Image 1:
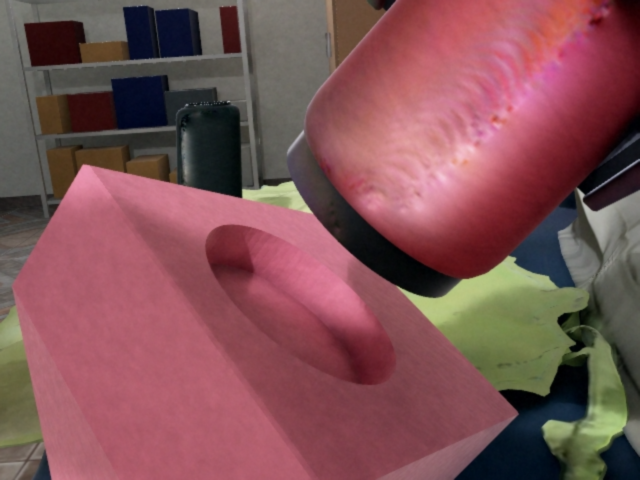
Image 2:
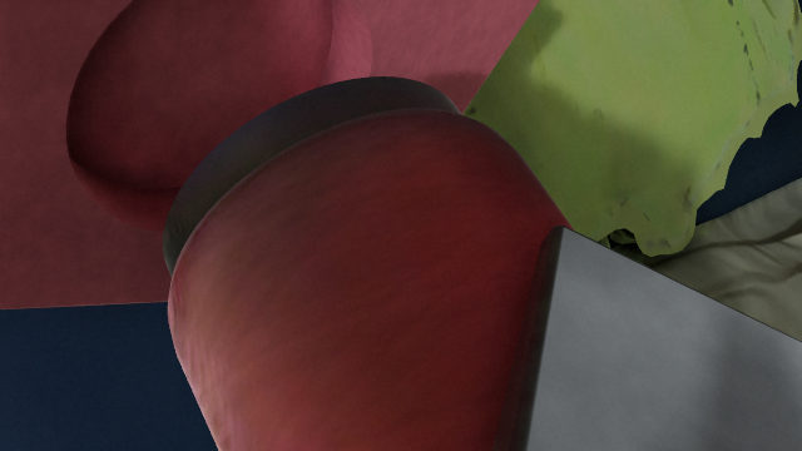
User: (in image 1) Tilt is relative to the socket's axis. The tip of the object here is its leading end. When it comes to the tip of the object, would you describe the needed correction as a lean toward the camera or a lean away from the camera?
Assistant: Toward
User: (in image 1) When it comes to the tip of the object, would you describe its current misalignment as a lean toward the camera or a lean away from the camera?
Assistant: Away
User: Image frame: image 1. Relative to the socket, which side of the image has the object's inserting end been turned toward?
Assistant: Left
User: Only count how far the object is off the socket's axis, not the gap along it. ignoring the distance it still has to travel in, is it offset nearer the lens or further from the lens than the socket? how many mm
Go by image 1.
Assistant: further from the lens, 1.2 mm
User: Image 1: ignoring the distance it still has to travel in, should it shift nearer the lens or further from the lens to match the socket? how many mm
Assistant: nearer the lens, 1.2 mm
